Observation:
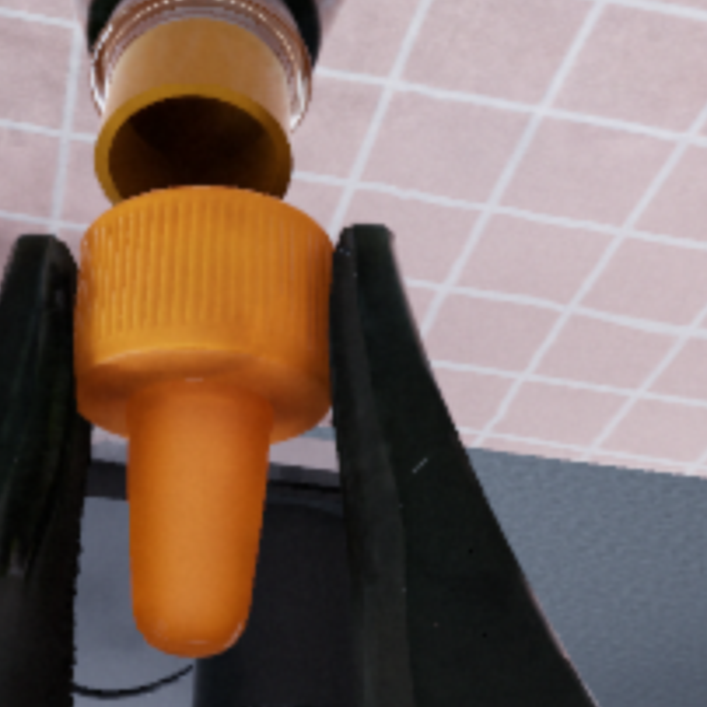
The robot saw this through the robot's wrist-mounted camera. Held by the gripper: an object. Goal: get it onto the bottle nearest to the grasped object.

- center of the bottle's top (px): (192, 167)
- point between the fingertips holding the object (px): (206, 267)
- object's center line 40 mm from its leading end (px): (195, 594)
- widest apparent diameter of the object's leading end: 255 px
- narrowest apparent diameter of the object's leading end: 136 px
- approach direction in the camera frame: [0.05, -0.70, 0.71]
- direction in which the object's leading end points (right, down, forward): [0.04, -0.86, 0.51]
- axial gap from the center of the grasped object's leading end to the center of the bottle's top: 10.9 mm
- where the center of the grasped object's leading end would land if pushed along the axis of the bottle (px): (209, 200)

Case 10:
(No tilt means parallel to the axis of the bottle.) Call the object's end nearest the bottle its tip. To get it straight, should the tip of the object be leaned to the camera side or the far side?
Lean it 14° to the far side.

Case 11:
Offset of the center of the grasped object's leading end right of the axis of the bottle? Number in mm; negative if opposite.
+2.4

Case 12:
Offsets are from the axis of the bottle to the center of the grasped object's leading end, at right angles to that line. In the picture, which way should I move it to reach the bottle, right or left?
left

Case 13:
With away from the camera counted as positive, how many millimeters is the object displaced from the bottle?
5.4 mm

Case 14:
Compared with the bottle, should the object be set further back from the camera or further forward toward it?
Further forward
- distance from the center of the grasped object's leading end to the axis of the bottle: 5.9 mm
